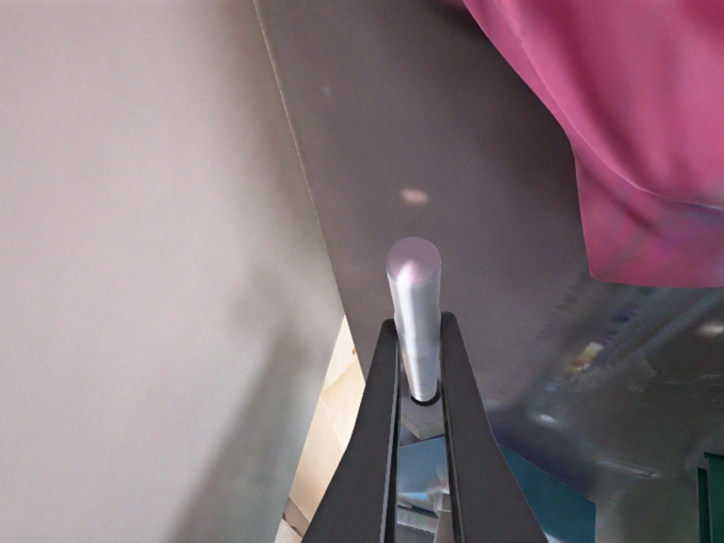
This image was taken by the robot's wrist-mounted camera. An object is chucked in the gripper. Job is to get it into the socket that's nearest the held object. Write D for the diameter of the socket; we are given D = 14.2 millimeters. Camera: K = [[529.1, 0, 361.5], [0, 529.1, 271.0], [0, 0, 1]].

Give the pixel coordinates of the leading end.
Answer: [423, 388]
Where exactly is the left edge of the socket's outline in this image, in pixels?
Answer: [407, 389]
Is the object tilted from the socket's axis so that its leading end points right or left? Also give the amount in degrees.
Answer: 1° left
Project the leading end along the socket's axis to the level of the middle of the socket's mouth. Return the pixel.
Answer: [423, 389]
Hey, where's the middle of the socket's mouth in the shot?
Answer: [424, 389]
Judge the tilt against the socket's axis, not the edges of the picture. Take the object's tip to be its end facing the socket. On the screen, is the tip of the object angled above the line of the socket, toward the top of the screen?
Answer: Yes
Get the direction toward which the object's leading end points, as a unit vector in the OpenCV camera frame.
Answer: [0.12, 0.36, 0.92]
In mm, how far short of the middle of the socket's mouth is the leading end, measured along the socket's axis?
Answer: Unclear from nearly end-on: probably 0 to 13 mm. A side view would help.
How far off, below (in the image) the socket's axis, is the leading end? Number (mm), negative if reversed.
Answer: 0.1
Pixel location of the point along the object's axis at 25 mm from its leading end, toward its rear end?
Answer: [422, 377]
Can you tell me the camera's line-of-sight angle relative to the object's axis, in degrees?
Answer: 9
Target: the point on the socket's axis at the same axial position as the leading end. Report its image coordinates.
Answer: [424, 387]
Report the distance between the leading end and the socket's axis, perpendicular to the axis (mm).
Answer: 0.6
